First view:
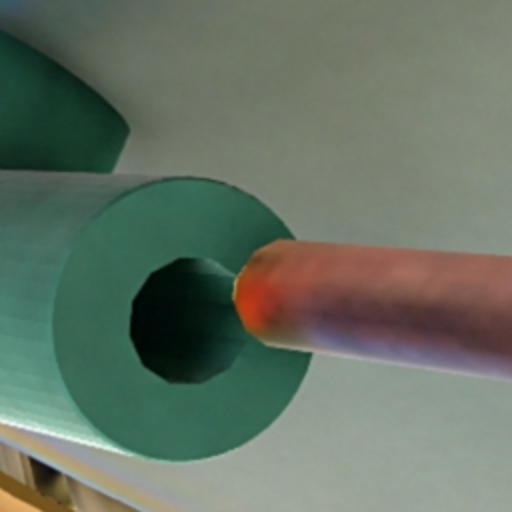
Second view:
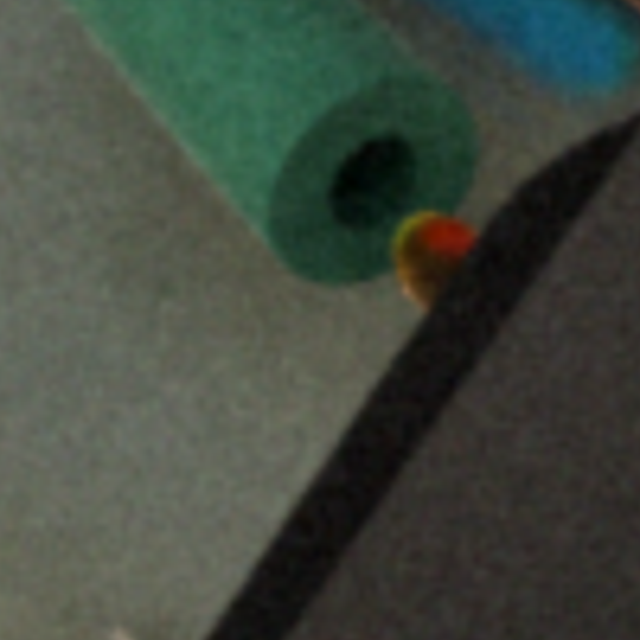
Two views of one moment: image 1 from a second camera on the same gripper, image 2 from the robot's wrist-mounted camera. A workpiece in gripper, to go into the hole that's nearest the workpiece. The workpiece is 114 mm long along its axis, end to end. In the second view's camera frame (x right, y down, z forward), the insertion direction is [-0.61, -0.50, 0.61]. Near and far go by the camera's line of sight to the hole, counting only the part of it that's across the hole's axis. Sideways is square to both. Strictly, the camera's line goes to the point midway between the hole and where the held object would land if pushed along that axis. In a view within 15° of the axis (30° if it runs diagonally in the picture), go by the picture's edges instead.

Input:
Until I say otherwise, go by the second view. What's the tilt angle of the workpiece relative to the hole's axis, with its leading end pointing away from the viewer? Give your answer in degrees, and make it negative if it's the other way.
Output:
-0.8

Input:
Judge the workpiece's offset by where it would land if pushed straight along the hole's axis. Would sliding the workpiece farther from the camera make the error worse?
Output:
Yes

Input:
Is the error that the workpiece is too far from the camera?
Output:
Yes
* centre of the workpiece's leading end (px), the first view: (263, 291)
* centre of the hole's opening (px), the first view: (191, 320)
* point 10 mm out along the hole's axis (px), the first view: (252, 329)
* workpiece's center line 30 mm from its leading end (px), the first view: (484, 316)
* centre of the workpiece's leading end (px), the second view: (418, 236)
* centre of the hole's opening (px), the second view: (375, 184)
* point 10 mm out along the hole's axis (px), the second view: (432, 242)
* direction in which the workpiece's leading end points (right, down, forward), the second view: [-0.61, -0.51, 0.60]
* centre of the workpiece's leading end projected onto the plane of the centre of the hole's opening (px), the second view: (396, 213)
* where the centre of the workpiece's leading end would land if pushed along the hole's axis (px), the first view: (238, 288)
